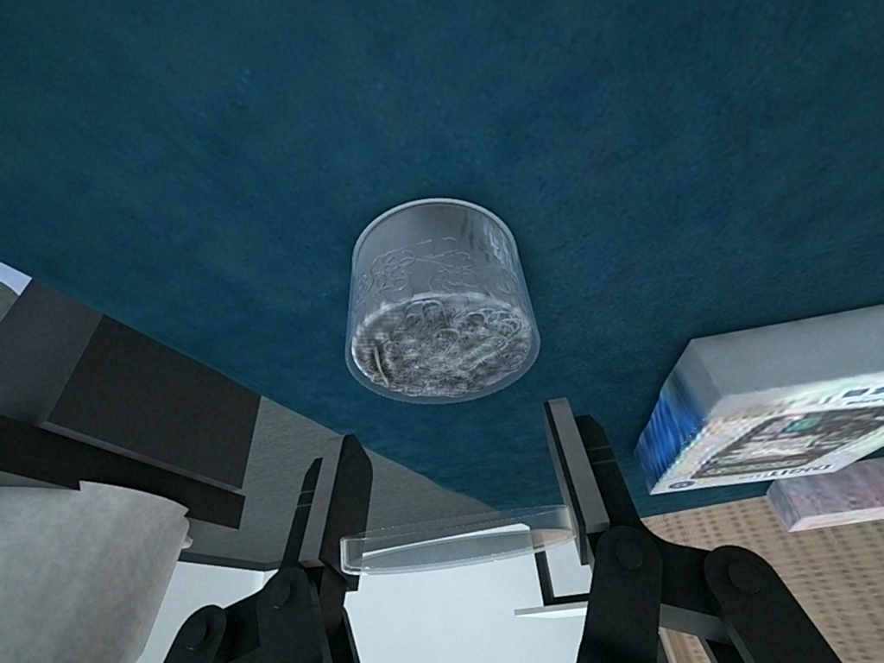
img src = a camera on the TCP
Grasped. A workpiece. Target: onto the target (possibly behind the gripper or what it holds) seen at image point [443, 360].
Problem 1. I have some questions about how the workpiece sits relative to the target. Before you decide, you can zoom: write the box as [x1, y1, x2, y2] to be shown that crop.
[260, 223, 700, 663]
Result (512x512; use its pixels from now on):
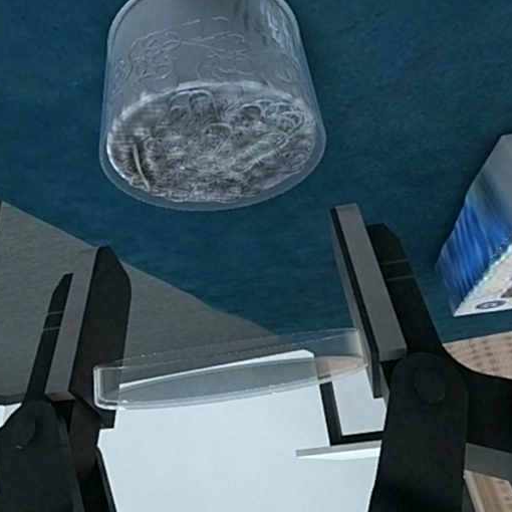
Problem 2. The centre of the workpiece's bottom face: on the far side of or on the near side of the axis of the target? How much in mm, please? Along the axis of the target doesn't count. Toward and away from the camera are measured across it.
13.3 mm to the far side
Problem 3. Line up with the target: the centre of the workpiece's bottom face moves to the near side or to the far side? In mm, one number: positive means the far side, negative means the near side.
-13.3
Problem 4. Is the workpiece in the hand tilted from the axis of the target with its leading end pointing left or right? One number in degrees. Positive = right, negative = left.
-3.0
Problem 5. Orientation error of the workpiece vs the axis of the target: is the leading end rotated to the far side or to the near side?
Near side
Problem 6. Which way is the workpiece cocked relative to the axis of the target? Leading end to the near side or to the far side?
Near side
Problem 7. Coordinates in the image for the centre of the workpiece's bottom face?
(227, 346)
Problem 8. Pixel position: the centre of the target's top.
(213, 159)
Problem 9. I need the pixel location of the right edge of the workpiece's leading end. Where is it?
(356, 328)
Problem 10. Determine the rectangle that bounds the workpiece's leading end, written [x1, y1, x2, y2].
[93, 328, 360, 368]
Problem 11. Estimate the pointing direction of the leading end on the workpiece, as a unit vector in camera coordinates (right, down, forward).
[-0.13, -0.92, 0.37]
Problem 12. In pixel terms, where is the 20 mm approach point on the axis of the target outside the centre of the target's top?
(219, 231)
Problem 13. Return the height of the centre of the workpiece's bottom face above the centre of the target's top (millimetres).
42.0
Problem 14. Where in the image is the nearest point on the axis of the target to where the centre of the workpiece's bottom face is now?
(228, 330)
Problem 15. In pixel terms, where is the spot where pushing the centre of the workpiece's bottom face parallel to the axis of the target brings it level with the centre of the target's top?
(214, 186)
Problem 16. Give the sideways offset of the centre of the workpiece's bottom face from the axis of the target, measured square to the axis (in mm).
13.3
